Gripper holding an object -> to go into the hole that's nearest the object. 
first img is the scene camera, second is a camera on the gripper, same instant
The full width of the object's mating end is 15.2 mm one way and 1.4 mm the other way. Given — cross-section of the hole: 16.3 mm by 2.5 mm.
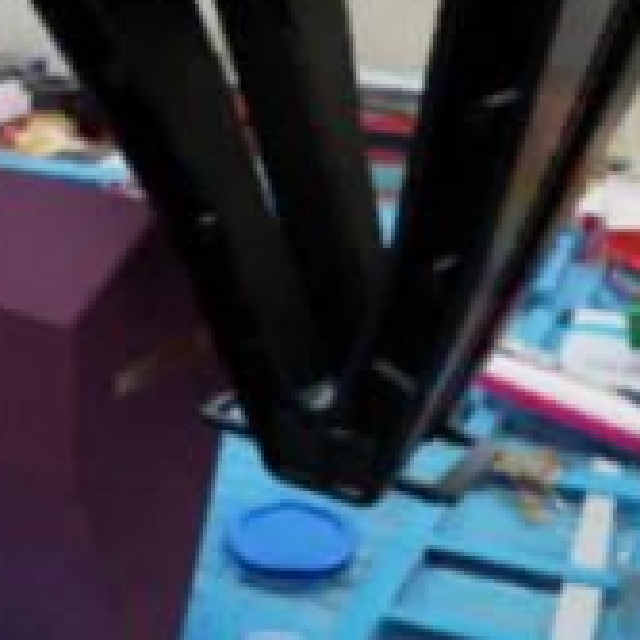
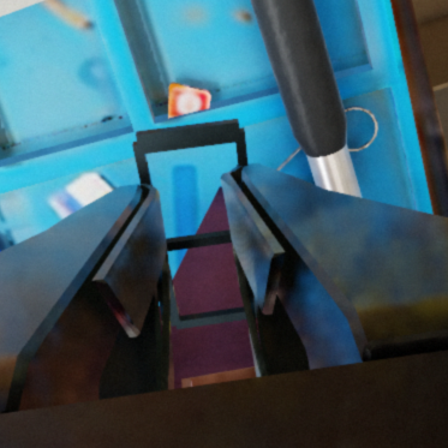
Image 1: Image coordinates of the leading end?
[229, 396]
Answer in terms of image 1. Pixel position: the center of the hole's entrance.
[162, 360]
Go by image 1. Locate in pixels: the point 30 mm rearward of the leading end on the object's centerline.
[456, 468]
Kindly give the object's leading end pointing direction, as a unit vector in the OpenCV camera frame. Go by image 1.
[-0.82, -0.22, 0.53]
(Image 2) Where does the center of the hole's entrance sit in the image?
[243, 374]
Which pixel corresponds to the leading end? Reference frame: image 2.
[217, 320]
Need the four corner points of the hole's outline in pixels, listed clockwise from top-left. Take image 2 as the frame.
[190, 378], [294, 360], [296, 371], [191, 389]
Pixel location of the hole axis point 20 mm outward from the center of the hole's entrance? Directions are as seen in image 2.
[225, 264]
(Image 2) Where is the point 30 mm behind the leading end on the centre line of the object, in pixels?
[191, 145]
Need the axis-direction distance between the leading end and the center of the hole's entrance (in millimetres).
8 mm
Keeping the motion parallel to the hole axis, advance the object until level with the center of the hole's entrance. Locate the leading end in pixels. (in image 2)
[224, 362]
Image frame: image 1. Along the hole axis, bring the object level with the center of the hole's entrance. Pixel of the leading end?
[175, 379]
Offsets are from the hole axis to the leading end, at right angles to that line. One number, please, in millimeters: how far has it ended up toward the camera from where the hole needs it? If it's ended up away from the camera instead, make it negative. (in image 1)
-4 mm
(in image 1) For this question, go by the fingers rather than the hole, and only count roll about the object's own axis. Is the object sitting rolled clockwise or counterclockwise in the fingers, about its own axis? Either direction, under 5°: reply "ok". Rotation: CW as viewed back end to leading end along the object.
ok
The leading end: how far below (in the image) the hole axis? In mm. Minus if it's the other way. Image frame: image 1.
2
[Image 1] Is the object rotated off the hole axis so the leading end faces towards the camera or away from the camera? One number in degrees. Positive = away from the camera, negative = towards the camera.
1
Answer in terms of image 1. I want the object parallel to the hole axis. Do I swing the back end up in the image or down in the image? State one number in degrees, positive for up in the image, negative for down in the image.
1
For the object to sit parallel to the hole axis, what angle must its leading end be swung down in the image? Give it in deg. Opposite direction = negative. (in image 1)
1
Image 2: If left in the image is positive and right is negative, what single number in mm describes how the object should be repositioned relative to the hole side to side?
-3 mm
